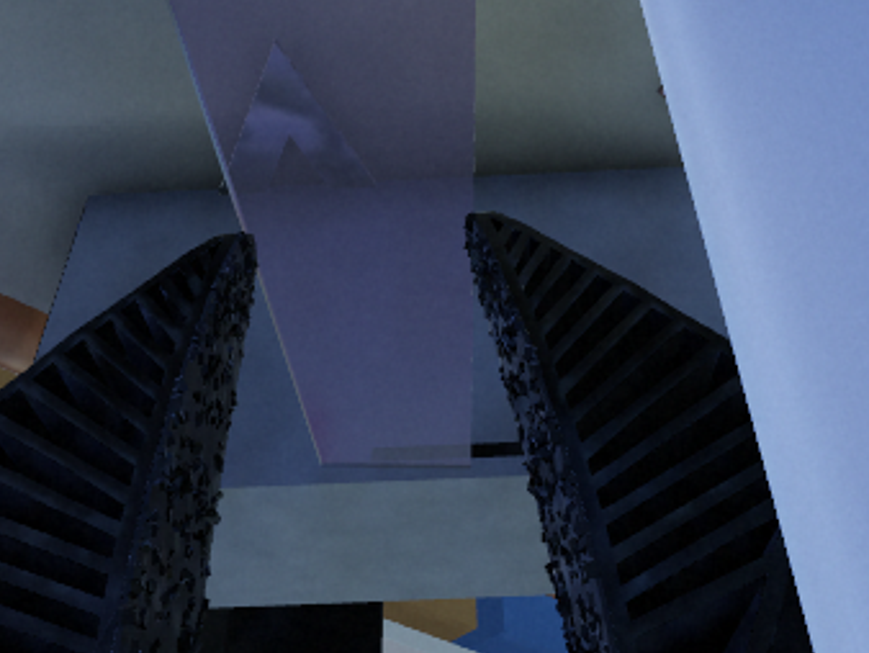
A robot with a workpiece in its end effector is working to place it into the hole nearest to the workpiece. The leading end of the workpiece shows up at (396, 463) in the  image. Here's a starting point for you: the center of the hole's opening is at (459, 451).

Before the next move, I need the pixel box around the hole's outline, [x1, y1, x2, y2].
[383, 442, 535, 460]

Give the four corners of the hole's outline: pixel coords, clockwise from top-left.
(384, 448), (534, 442), (535, 454), (383, 460)

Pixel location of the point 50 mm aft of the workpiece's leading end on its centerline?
(379, 361)

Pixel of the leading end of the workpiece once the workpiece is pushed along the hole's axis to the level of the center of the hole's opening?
(397, 472)

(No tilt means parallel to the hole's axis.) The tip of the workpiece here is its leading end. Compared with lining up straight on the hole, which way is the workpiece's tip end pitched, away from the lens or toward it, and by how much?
Away from the lens, 13.3°

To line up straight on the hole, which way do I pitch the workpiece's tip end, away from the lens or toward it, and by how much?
Toward the lens, 13.3°

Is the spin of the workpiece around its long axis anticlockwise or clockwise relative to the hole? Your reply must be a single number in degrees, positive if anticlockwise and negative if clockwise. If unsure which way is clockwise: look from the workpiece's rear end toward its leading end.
-1.9

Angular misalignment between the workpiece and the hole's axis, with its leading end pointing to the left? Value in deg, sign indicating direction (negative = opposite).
+0.6

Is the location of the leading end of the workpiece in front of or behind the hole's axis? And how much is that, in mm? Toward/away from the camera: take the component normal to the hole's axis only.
in front, 2.5 mm

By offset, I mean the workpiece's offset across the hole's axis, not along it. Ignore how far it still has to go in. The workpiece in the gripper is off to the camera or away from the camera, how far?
To the camera, 2.5 mm.

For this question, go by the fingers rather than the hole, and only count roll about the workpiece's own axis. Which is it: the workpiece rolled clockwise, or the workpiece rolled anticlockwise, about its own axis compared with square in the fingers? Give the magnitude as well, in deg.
clockwise, 5.9°
